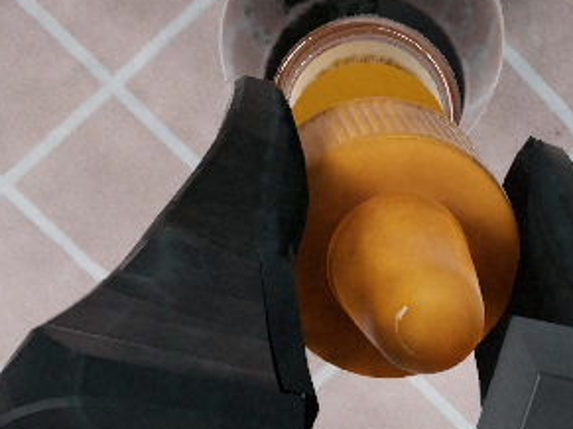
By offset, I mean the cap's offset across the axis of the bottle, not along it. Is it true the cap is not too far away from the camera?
Yes
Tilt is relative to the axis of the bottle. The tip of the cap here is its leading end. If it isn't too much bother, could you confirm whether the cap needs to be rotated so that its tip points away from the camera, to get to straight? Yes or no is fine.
No
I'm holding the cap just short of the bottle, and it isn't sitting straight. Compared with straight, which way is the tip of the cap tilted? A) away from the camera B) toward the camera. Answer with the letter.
A
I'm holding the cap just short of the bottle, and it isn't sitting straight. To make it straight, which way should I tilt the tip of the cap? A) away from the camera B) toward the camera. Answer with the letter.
B
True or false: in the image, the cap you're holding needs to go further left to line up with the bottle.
True
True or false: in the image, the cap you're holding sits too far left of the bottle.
False
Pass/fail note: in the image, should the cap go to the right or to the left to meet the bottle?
To the left
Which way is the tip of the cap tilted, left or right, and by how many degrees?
Left, 6 degrees
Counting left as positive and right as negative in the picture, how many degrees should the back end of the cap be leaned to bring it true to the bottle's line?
6°
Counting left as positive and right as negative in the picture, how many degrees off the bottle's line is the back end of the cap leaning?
-6°
